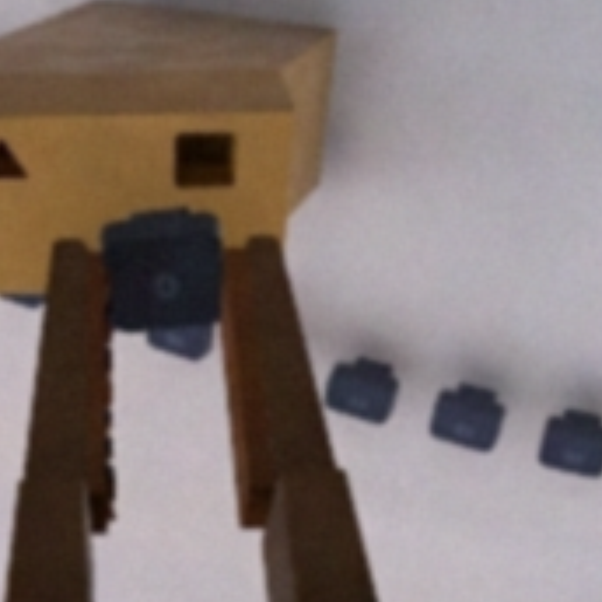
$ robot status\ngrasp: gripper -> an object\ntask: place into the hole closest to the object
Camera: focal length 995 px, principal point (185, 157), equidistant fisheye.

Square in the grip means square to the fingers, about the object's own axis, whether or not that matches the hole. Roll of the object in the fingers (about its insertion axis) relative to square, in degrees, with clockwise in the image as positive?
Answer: -7°
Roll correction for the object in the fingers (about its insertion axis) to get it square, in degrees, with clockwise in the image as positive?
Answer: 7°
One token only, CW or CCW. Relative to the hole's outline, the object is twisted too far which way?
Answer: CCW
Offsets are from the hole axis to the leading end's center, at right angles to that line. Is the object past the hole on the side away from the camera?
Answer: Yes
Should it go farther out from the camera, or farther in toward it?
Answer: Farther in toward the camera, 1.2 mm.
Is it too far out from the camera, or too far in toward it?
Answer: Too far out from the camera, 1.2 mm.
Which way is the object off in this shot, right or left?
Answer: It's off to the left.
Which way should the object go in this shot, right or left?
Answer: It should go right.
